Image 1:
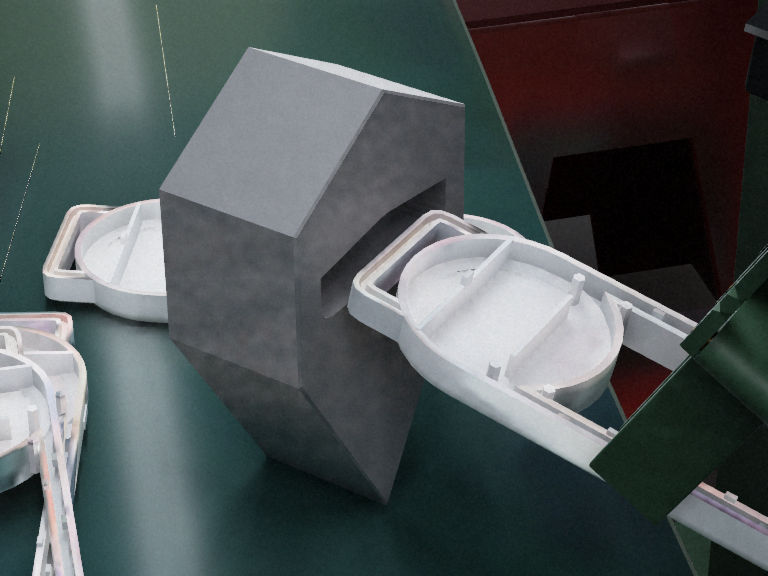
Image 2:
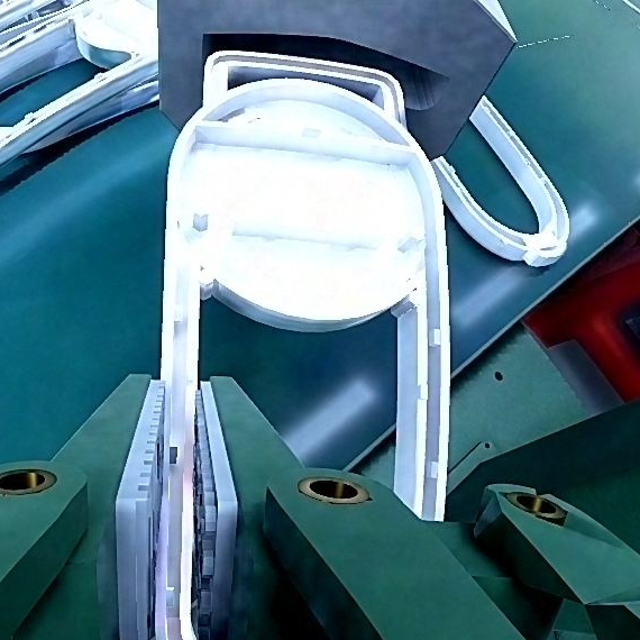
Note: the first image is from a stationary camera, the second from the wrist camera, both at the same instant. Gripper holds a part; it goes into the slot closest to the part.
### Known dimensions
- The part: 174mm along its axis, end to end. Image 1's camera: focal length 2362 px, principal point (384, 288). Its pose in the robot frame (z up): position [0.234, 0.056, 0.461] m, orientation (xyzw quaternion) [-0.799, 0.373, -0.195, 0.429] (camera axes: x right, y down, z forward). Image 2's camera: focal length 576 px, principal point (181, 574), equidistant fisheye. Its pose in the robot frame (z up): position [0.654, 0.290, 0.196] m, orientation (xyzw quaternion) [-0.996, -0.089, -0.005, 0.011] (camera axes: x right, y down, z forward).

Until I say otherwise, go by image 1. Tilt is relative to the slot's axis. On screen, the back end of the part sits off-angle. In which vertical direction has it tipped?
Down
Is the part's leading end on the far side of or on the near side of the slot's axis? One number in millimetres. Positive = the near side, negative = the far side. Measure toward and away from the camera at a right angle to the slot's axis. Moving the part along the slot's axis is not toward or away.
6.4
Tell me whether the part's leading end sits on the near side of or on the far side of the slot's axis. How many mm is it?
near side, 6.4 mm
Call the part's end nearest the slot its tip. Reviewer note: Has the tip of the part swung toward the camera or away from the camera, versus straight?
The tip has swung 9.3° toward the camera.
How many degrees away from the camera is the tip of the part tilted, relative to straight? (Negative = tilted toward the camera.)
-9.3°
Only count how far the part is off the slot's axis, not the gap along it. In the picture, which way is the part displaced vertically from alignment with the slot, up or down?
Down
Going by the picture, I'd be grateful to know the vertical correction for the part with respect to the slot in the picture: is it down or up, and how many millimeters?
Up, 3.5 mm
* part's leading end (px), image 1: (387, 257)
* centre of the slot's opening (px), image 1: (385, 243)
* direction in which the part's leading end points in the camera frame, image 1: [-0.84, -0.45, 0.31]
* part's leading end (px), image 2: (301, 69)
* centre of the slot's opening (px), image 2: (327, 65)
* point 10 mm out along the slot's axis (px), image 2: (330, 87)
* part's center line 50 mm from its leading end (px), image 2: (308, 234)
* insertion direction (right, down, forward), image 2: [0.06, -1.00, 0.02]
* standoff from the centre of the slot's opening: 5.6 mm
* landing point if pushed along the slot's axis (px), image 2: (300, 57)
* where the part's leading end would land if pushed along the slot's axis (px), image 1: (371, 251)
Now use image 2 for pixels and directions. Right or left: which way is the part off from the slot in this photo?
It's off to the left.
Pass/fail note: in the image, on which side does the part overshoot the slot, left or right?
Left
